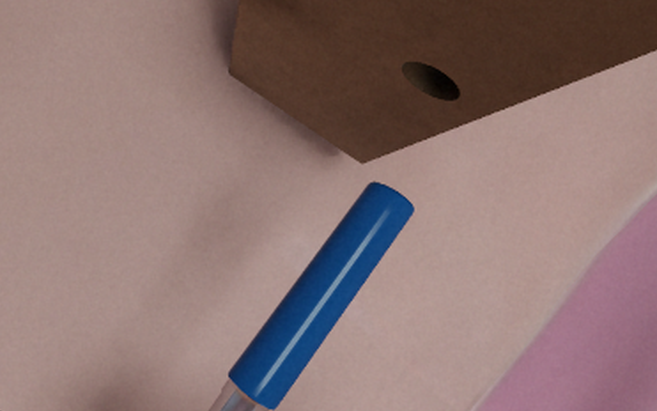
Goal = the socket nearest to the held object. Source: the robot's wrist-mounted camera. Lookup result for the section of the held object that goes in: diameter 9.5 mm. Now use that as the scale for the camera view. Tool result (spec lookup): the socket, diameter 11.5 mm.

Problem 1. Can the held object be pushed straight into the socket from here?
Not yet. Move the held object 6 mm to the left and 8 mm further from the camera. Then guide it straight in.

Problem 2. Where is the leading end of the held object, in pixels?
(393, 194)

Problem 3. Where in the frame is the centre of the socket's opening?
(430, 81)

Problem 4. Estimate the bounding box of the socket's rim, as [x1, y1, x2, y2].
[401, 61, 460, 100]

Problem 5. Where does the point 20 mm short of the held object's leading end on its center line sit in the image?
(323, 291)

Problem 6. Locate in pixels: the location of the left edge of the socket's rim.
(401, 65)

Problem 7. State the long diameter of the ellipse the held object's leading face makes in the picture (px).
54 px

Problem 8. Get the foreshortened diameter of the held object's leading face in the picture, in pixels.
12 px

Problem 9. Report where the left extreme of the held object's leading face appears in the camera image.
(370, 179)

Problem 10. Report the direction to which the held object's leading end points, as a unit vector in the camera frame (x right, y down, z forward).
[0.58, -0.82, -0.04]

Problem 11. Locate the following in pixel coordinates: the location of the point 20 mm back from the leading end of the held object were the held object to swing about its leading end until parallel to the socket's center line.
(324, 292)

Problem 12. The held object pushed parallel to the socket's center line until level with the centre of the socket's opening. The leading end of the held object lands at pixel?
(471, 82)

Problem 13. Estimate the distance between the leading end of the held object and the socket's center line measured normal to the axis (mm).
10 mm
